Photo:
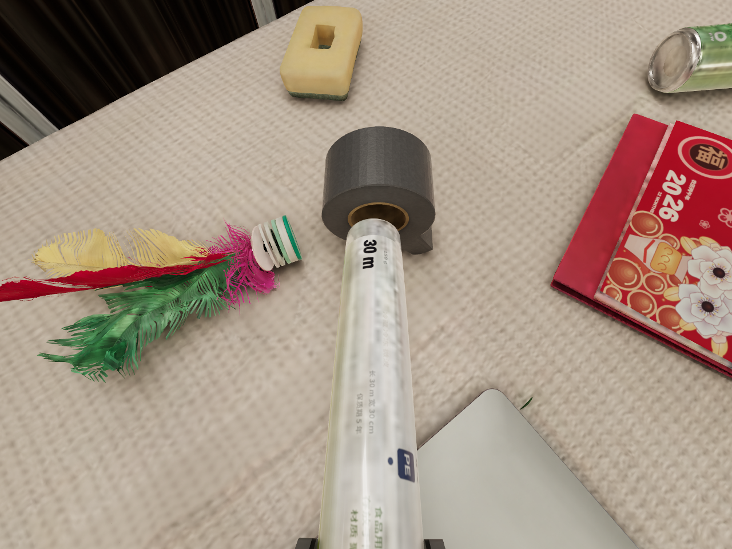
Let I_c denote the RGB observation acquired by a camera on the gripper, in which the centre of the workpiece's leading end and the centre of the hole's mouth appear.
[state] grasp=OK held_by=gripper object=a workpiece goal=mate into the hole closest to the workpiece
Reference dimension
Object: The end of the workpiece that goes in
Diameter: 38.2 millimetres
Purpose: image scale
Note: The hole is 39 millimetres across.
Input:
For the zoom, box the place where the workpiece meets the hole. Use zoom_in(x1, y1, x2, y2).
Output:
zoom_in(210, 140, 510, 440)
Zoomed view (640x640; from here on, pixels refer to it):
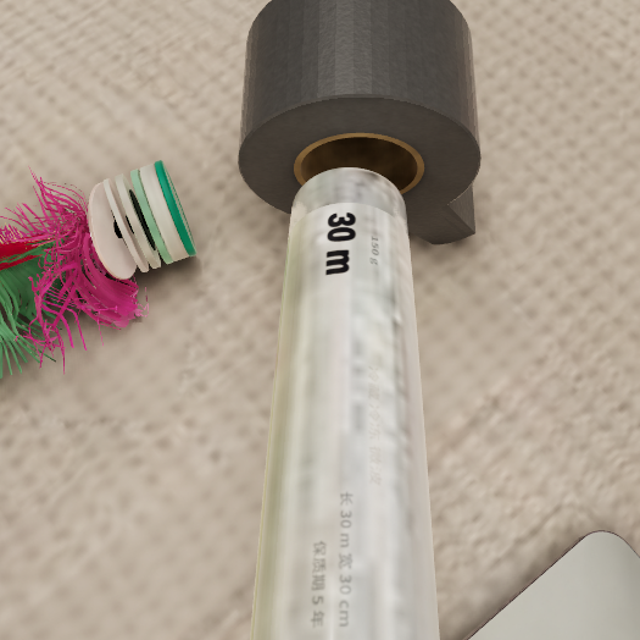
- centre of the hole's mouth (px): (358, 170)
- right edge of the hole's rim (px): (417, 170)
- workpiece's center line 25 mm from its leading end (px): (348, 264)
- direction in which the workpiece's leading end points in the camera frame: [0.02, -0.73, 0.69]
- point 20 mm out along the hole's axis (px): (358, 224)
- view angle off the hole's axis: 58°
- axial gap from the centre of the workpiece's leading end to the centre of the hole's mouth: 14.9 mm
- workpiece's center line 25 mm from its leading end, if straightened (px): (348, 280)
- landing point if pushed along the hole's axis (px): (348, 171)
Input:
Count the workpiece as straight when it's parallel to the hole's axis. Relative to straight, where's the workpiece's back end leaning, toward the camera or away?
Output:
It's leaning toward the camera.
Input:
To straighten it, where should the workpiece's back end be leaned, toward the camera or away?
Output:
It should be leaned away from the camera.
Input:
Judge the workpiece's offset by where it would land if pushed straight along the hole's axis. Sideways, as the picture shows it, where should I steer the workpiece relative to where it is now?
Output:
Further right
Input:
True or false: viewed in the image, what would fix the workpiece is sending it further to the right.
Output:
True
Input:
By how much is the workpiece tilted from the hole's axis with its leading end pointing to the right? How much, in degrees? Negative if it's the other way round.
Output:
0
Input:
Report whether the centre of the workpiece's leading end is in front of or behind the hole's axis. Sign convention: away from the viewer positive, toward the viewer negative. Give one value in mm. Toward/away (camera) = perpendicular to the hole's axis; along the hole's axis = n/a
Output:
0.1
